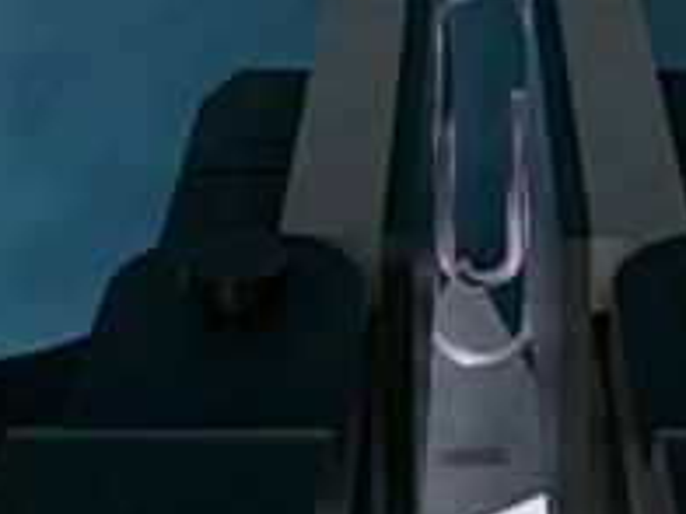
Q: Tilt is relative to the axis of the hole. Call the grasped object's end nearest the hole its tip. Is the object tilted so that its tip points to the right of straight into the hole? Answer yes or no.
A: no
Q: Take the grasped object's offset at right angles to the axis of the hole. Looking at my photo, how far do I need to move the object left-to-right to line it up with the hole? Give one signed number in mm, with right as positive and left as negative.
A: -2.8 mm
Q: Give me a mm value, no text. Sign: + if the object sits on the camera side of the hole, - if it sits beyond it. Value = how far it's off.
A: -4.6
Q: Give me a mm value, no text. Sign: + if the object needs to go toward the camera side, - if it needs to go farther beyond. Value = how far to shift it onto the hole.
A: 4.6
